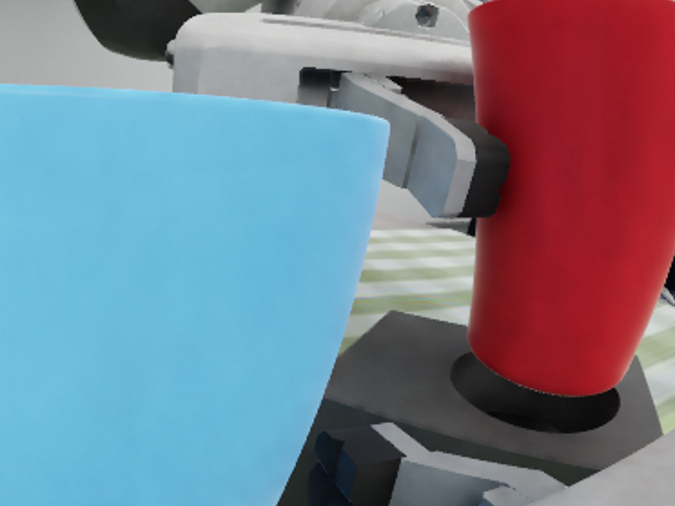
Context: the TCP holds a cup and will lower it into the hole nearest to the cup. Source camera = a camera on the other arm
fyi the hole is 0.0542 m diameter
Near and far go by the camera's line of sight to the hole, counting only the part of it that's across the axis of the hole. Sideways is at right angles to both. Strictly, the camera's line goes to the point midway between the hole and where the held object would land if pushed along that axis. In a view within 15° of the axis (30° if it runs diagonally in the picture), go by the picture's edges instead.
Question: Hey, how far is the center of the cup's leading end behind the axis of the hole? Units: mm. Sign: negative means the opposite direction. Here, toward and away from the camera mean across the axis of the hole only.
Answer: -8.0
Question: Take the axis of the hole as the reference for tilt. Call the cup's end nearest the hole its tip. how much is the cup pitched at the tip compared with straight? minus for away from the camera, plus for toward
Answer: -2°
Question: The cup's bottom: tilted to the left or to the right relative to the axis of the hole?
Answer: left
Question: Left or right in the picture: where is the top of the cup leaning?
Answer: Right
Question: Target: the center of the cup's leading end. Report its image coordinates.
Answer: (545, 354)
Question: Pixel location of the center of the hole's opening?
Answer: (536, 383)
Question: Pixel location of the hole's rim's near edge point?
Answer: (521, 427)
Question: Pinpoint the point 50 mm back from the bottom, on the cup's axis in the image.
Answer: (586, 157)
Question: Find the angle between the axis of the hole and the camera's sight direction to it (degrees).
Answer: 67 degrees
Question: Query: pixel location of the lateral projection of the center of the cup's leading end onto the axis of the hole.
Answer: (548, 344)
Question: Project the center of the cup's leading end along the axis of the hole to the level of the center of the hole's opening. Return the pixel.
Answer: (533, 395)
